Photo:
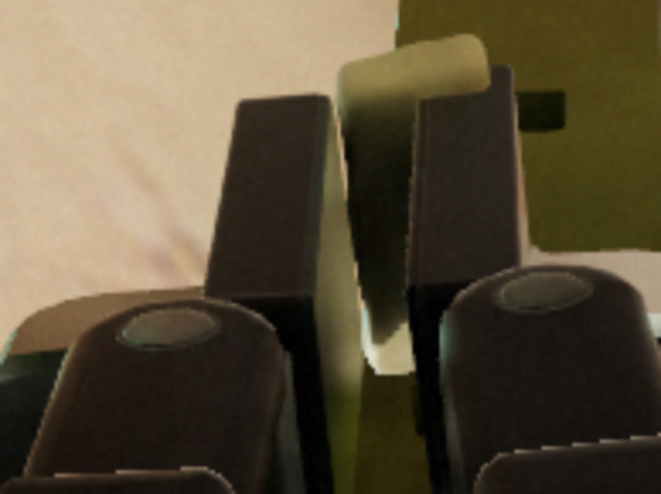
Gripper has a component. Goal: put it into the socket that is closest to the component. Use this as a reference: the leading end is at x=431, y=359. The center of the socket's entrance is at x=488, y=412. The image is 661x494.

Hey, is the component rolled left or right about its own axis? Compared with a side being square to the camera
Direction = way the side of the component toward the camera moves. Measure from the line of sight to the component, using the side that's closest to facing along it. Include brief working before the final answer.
Across its leading end, its midline runs from x=365, y=367 to x=497, y=351
Square to the camera, that would run from x=365, y=365 to x=498, y=354
So it's rolled about 4° right
Final answer: right

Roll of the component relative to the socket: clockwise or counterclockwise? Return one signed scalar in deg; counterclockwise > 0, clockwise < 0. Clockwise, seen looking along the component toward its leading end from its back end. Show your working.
Across its leading end, its midline runs from x=365, y=367 to x=497, y=351
Matched to the socket, that would run from x=365, y=361 to x=498, y=358
So it's rolled about 9° counterclockwise
Final answer: 9

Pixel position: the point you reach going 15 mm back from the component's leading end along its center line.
x=420, y=198

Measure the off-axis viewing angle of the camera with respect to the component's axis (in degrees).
51

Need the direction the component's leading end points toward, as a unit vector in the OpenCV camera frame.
[-0.01, 0.81, 0.59]

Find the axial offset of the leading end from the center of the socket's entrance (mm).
5.3

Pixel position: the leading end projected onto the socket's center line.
x=486, y=358

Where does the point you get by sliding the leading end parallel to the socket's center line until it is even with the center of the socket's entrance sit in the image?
x=434, y=414

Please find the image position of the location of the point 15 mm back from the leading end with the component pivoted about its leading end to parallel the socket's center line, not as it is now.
x=422, y=196
